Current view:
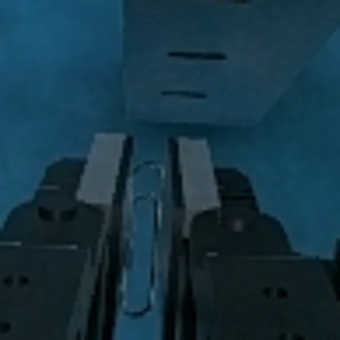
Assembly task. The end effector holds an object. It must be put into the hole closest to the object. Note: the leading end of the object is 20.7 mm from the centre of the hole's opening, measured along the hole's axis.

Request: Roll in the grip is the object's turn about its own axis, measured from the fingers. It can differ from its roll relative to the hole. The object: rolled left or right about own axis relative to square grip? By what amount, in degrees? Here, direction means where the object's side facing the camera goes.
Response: Can't tell exactly from this view: somewhere between 26° left and 15° right. I'd look again from closer, or from another side.
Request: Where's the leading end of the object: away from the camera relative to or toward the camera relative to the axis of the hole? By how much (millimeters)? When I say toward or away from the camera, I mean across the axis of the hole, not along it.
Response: Unclear from this view: somewhere between 7 mm toward and 6 mm away. I'd look again from closer, or from another side.
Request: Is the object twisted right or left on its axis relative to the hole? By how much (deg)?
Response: Unclear from this view: somewhere between 35° left and 6° right. I'd look again from closer, or from another side.
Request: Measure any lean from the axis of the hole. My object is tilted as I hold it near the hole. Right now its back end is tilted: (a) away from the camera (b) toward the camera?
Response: b
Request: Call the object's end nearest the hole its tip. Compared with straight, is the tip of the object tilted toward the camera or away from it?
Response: The tip is tilted 15° away from the camera.
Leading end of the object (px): [148, 161]
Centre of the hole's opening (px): [197, 55]
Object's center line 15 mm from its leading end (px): [143, 242]
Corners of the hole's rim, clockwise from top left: [167, 50], [228, 54], [225, 60], [166, 57]
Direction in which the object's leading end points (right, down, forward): [0.01, -0.84, 0.54]
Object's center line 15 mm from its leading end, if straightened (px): [143, 245]
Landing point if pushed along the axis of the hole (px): [155, 53]
